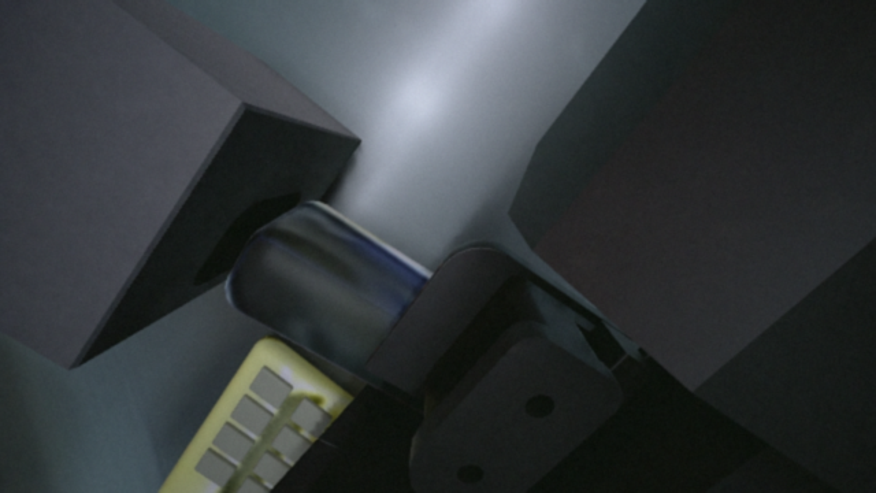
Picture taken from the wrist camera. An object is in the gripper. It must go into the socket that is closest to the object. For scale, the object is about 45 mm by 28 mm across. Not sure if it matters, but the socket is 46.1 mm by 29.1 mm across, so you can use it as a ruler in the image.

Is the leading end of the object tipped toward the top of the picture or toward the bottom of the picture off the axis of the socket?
down
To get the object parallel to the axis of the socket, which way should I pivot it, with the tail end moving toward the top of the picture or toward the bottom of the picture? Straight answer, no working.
down
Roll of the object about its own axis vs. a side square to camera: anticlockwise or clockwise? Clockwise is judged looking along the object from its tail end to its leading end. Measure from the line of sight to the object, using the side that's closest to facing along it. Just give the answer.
anticlockwise
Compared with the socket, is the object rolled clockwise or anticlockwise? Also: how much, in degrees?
7 deg anticlockwise
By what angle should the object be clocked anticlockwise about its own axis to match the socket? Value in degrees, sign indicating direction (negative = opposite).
-7
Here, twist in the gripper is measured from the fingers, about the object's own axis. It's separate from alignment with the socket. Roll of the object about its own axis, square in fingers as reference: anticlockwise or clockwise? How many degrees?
0 deg
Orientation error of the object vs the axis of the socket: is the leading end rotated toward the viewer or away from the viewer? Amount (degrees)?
0 deg
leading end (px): [265, 238]
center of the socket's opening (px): [256, 232]
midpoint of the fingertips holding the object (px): [439, 316]
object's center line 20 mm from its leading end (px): [322, 272]
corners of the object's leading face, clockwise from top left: [248, 230], [303, 197], [277, 243], [215, 291]
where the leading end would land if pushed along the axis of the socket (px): [256, 232]
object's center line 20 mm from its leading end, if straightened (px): [319, 276]
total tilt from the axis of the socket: 4 deg
